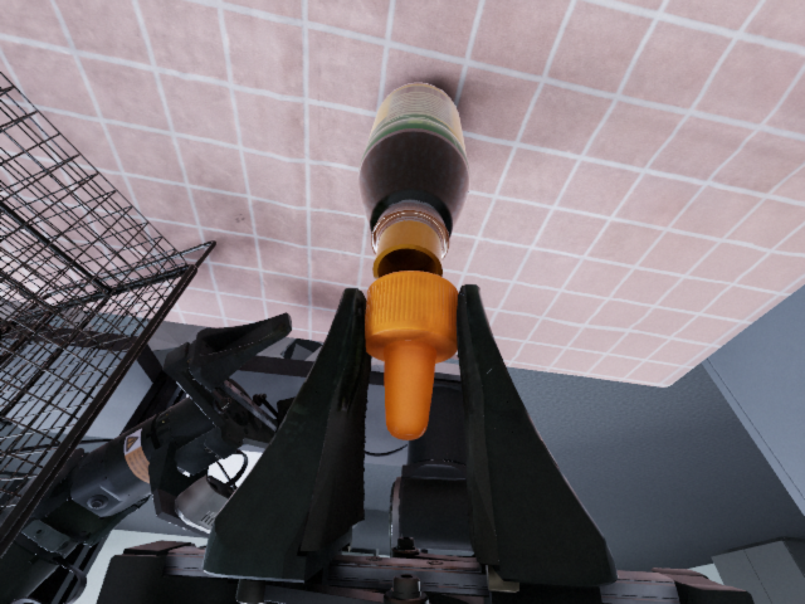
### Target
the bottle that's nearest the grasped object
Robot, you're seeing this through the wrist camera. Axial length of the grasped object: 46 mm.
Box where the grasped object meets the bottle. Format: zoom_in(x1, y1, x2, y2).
zoom_in(240, 170, 550, 480)
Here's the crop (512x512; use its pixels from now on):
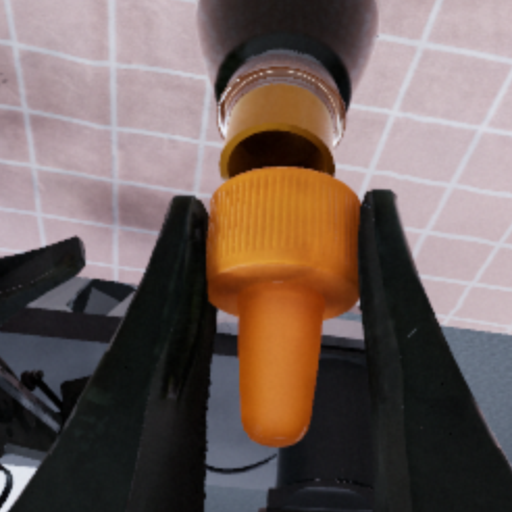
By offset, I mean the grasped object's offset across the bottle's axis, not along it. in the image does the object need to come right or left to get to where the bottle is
left
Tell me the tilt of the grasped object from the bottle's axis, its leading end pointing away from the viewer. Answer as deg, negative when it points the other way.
-14
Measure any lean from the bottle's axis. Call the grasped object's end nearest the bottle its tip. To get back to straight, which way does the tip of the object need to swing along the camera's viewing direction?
Away from the camera
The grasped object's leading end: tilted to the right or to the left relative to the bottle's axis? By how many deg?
1° left
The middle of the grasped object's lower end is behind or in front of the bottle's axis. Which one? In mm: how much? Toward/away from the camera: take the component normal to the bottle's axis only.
1.2 mm behind
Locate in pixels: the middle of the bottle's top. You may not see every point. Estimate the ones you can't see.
(276, 170)
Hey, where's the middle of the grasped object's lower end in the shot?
(285, 210)
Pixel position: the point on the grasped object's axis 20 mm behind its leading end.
(282, 300)
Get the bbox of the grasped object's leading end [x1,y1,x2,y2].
[209, 165, 361, 245]
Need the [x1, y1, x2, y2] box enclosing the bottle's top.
[219, 122, 335, 211]
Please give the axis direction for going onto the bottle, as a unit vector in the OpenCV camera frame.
[0.05, -0.70, 0.71]
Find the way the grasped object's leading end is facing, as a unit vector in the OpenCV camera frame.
[0.04, -0.86, 0.51]
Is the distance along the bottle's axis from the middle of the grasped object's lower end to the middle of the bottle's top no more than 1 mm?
no
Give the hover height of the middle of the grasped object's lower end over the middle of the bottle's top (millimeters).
10.9
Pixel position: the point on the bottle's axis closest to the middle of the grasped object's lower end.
(274, 205)
